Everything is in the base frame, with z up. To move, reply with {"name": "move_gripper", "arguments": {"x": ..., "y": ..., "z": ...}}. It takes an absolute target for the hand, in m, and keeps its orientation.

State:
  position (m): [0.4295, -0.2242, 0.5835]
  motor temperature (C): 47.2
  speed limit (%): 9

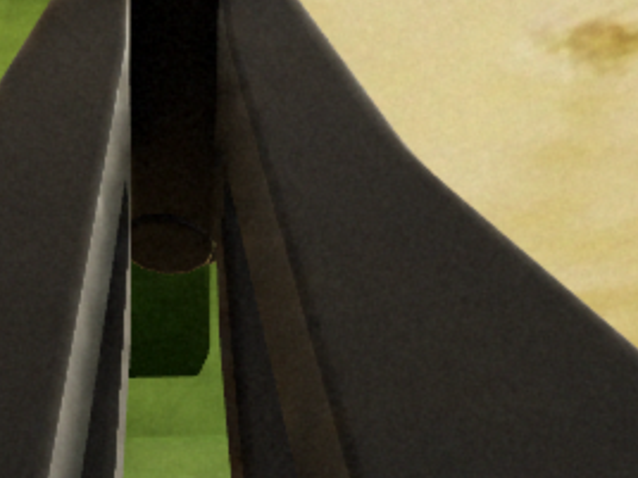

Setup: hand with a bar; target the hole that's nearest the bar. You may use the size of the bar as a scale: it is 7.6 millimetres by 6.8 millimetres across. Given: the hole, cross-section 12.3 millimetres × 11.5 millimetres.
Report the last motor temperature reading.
47.2 C
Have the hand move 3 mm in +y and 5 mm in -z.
{"name": "move_gripper", "arguments": {"x": 0.4295, "y": -0.2212, "z": 0.5785}}
